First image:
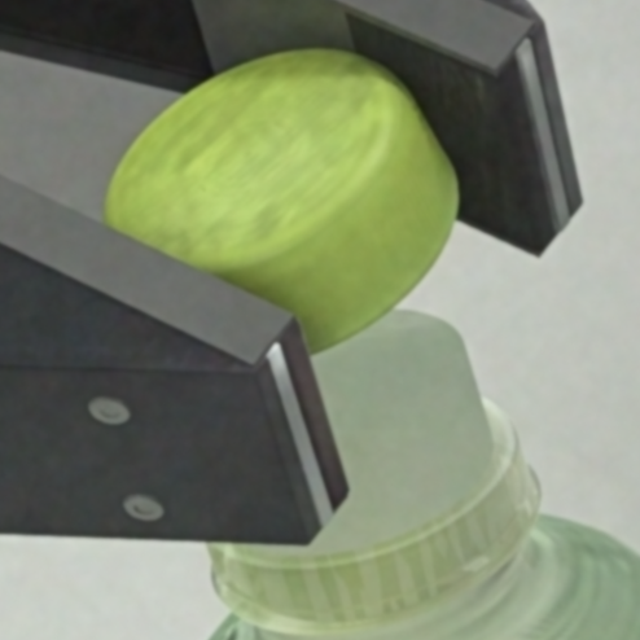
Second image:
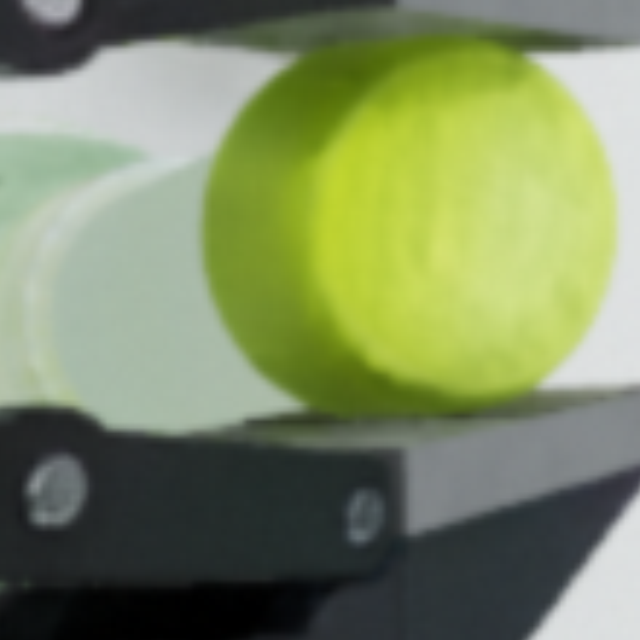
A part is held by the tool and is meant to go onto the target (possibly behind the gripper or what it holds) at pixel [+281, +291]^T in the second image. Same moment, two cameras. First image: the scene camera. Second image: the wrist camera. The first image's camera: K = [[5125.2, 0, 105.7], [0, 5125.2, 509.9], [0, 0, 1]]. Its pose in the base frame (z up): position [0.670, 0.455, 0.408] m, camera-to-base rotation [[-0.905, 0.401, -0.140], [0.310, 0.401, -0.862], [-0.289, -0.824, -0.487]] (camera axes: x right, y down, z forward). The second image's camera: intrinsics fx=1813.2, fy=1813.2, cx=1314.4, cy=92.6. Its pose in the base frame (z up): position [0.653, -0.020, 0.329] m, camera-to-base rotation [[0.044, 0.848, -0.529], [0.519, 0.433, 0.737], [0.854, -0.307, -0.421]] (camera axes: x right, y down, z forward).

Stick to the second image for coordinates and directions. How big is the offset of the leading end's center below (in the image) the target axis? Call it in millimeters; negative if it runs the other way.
-2
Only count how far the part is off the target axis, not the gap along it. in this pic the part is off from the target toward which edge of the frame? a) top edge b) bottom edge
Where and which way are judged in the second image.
a
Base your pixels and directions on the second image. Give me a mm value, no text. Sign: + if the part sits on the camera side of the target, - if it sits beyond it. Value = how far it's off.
-1
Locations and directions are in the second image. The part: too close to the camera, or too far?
Too far
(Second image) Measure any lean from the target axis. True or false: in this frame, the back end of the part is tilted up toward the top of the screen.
False
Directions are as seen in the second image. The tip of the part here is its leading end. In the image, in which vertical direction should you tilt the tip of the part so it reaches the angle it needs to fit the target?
Down
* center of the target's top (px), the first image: [327, 385]
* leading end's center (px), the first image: [300, 248]
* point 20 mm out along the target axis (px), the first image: [267, 197]
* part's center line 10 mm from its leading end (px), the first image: [255, 168]
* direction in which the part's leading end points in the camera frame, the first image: [0.42, 0.67, 0.61]
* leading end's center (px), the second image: [383, 228]
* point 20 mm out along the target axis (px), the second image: [435, 226]
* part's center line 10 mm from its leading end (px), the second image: [469, 222]
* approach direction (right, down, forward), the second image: [-0.85, 0.31, 0.42]
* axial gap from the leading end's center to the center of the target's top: 14 mm
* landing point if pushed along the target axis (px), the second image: [280, 272]
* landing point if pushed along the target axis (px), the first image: [341, 375]
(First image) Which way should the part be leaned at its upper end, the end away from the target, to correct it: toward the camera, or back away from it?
Back away from it
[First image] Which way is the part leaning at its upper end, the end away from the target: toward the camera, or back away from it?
Toward the camera
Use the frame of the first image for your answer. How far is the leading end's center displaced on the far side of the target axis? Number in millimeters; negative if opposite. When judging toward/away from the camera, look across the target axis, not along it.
1
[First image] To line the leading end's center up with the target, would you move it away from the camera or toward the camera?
toward
